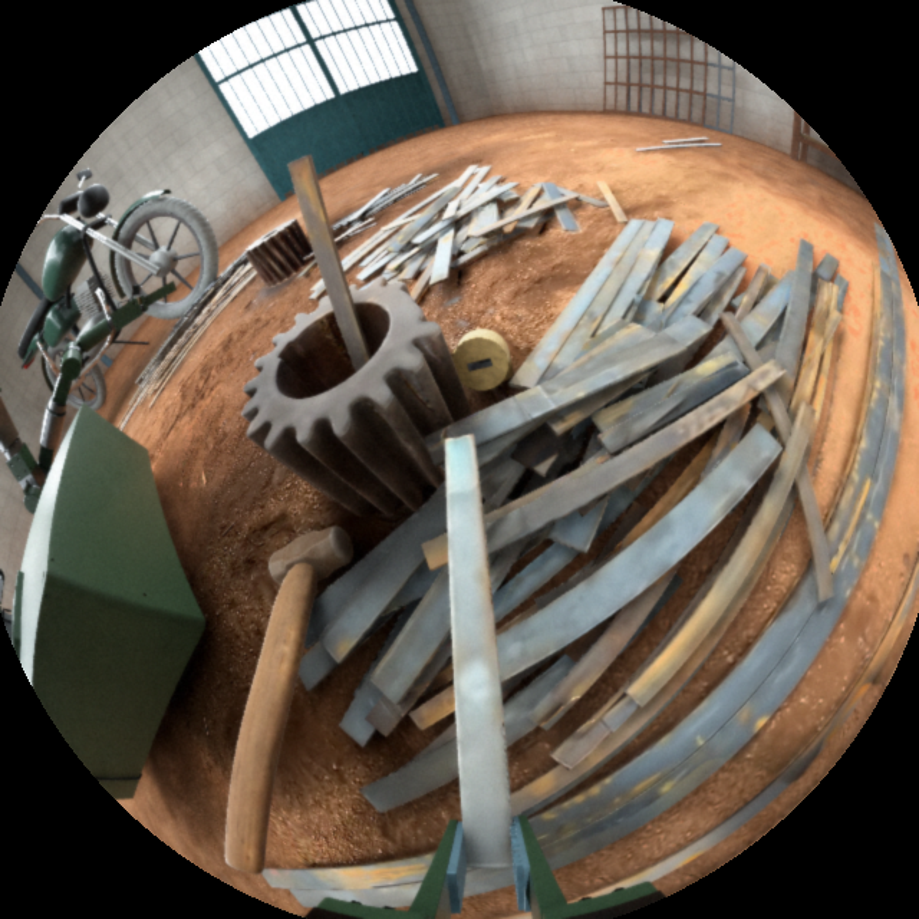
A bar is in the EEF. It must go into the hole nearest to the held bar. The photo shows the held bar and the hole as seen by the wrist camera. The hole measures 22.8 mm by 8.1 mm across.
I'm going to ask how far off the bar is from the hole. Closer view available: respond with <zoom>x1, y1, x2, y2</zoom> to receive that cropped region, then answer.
<zoom>340, 320, 570, 550</zoom>
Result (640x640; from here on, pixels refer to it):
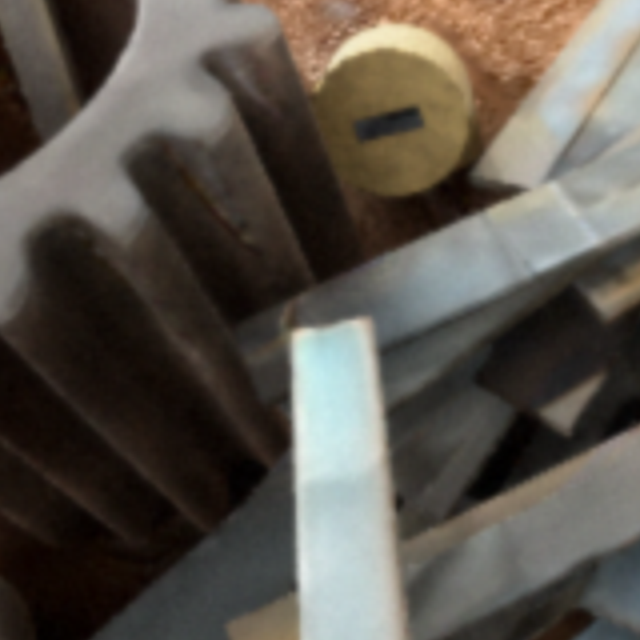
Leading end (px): (332, 331)
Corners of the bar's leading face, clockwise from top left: (289, 332), (371, 316), (375, 331), (294, 346)
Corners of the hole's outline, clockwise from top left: (354, 121), (416, 106), (422, 126), (361, 142)
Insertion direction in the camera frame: [0.15, -0.59, 0.79]
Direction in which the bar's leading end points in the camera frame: [-0.05, -0.74, 0.67]
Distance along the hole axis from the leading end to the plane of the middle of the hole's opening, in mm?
Unclear from this far: roughly 123 to 157 mm. A closer look would help.
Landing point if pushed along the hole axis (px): (387, 139)
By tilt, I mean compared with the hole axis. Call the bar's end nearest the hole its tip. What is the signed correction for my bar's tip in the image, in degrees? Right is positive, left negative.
14°
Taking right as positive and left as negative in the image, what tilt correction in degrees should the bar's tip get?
14°
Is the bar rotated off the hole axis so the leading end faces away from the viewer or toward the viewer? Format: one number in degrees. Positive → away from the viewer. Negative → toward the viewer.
-8
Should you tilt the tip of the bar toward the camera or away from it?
away
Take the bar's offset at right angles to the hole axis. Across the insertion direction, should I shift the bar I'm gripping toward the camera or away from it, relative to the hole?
I should shift it toward the camera.
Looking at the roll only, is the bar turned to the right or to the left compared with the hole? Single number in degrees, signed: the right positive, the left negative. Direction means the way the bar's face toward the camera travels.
8
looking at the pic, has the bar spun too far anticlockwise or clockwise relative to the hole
clockwise
